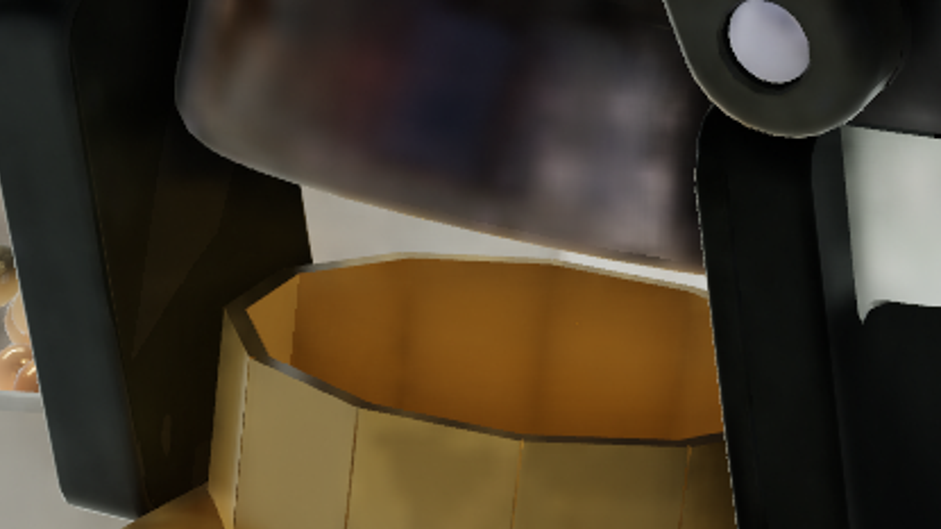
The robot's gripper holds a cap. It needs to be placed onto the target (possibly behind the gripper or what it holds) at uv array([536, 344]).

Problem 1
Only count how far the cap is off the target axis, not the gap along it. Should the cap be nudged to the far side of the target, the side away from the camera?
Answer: Yes
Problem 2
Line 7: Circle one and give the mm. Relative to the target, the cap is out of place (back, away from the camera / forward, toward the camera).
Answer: Forward, toward the camera, 3 mm
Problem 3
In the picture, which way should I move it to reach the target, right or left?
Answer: right
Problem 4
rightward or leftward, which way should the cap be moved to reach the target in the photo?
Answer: rightward
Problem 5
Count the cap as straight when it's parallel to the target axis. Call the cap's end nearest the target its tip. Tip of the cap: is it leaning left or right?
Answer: Left.
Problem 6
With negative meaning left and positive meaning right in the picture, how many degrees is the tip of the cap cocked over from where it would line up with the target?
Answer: -5°
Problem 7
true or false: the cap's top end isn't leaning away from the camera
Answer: false
